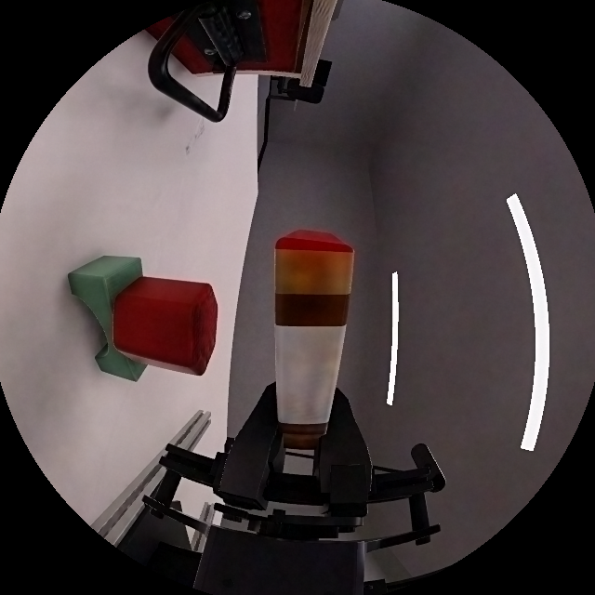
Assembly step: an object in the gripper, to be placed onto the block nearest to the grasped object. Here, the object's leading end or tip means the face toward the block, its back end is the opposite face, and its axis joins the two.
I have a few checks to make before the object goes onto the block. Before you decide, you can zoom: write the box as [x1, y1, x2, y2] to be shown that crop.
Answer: [100, 240, 430, 570]
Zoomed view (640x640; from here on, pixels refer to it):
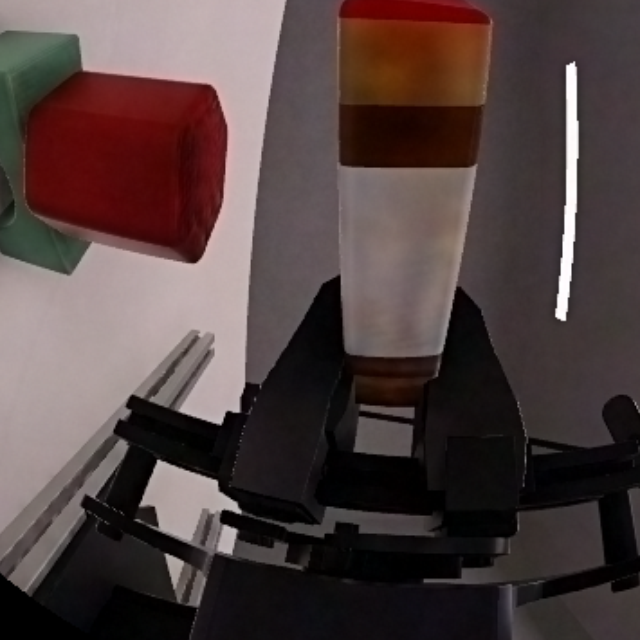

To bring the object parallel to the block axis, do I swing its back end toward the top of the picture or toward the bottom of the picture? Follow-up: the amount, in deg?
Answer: down, 1°

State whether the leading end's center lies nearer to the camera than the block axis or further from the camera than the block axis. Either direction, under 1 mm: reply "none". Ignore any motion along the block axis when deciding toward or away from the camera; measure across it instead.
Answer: nearer

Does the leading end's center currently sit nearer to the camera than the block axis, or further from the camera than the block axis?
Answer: nearer

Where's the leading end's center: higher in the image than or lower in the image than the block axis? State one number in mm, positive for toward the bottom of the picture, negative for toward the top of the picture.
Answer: -0.5

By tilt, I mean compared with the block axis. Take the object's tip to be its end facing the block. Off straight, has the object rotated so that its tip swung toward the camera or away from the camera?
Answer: Away from the camera

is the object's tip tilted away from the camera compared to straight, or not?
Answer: yes

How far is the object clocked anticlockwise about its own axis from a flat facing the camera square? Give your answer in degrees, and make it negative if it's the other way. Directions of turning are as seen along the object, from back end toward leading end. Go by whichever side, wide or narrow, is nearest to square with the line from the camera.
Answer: 33

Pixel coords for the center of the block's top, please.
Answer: [207, 175]

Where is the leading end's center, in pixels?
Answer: [359, 190]

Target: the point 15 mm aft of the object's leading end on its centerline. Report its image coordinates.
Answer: [438, 196]

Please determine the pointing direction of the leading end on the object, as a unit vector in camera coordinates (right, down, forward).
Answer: [-1.00, -0.06, 0.07]

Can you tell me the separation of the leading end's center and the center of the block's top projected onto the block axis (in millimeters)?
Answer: 34.9 mm

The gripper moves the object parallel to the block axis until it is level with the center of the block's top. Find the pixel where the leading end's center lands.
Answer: [182, 168]

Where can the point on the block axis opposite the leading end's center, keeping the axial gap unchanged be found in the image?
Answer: [353, 192]
